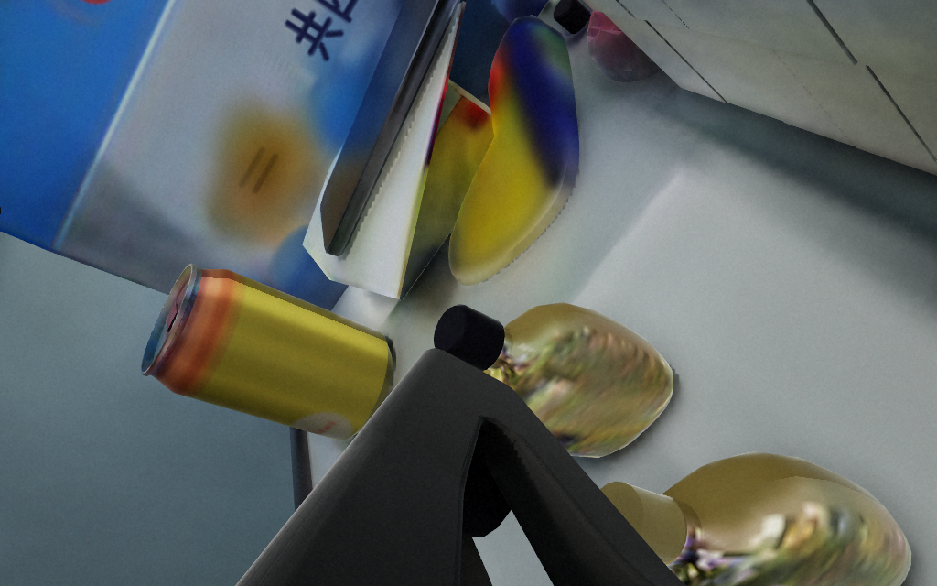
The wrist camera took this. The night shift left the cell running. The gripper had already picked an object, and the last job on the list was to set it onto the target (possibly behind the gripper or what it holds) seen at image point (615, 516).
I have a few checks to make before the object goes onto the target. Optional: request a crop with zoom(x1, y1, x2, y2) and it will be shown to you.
zoom(440, 266, 760, 586)
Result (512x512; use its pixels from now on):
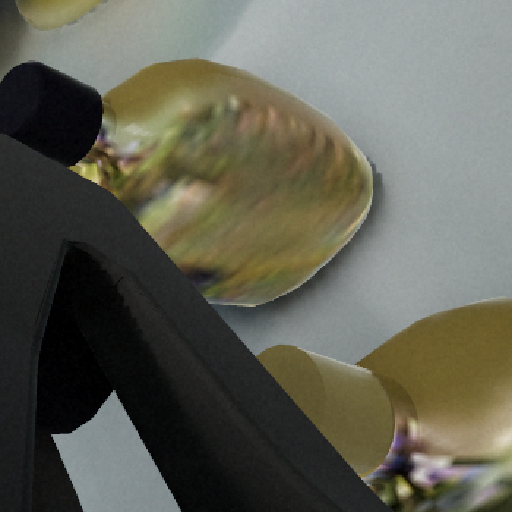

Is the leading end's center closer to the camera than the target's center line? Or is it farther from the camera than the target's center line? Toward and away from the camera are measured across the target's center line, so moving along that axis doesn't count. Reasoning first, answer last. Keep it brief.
Leading end at x=84, y=345, target at x=279, y=400
Gap along the axis ≈ 30.2 mm
Pushed straight on, it lands at x=309, y=411
Its miss has a component of 31.5 px closer to the camera
Scale that way ≈ 7.94 px/mm
Offset = 31.5 / 7.94 = 4.0 mm
Answer: Closer

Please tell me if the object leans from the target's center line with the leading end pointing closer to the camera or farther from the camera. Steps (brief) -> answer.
If it were straight, the object would be seen about 51° from end-on
It's seen about 59° from end-on
Its back end leans 59 - 51 = 8° farther from the camera, so its leading end points closer to the camera
Answer: Closer

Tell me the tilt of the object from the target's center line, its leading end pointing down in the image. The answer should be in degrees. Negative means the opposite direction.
6

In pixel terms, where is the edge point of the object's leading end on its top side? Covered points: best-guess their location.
x=113, y=260

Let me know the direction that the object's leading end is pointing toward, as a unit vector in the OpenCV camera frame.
[0.81, 0.46, 0.37]

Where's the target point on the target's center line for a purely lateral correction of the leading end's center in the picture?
x=57, y=335

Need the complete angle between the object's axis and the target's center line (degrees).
10°
